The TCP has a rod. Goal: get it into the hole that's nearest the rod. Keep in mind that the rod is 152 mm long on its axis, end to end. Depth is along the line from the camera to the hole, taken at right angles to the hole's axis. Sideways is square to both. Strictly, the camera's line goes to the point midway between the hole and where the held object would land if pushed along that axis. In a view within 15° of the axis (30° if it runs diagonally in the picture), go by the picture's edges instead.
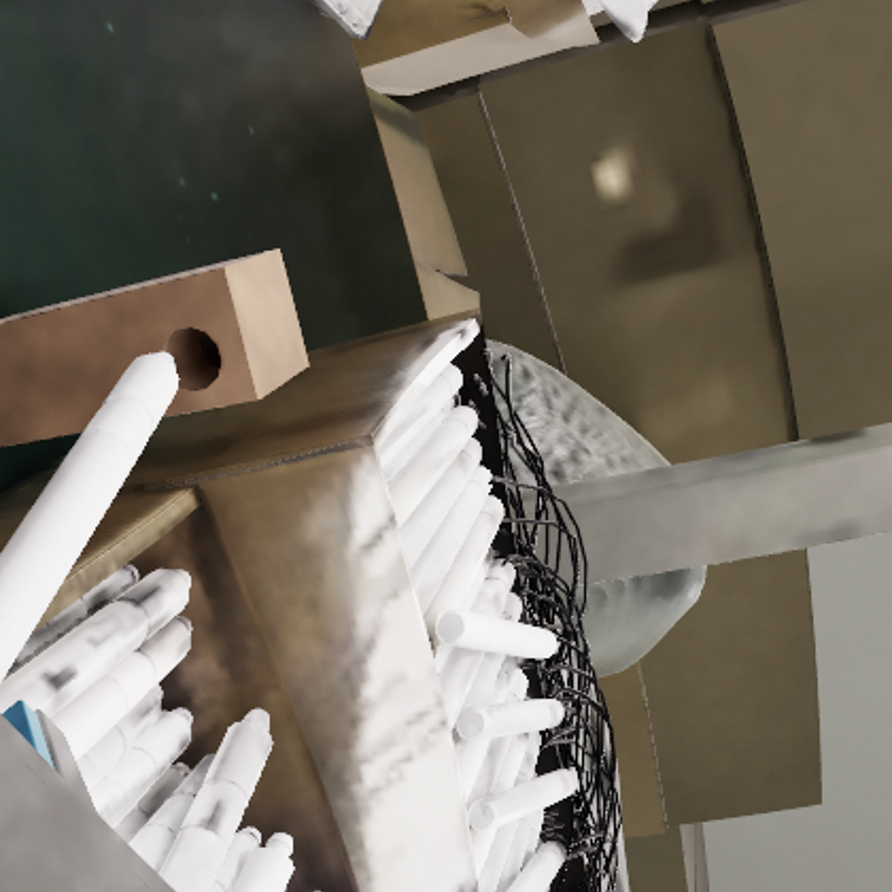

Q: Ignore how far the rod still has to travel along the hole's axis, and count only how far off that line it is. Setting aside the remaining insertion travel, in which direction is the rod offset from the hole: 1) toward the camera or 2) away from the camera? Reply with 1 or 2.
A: 1

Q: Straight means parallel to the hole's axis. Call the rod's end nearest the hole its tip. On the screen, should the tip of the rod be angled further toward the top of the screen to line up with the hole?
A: No

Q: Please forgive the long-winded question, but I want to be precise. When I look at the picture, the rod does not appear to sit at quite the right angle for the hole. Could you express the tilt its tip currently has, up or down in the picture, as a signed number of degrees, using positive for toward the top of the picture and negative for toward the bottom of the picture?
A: +15°

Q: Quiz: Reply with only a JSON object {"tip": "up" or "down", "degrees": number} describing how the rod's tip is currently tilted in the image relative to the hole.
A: {"tip": "up", "degrees": 15}

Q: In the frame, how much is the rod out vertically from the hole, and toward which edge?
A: 2.3 mm, toward the top edge

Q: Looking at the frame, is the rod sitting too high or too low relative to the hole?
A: Too high

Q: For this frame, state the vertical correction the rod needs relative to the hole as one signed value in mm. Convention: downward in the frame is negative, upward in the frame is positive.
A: -2.3 mm
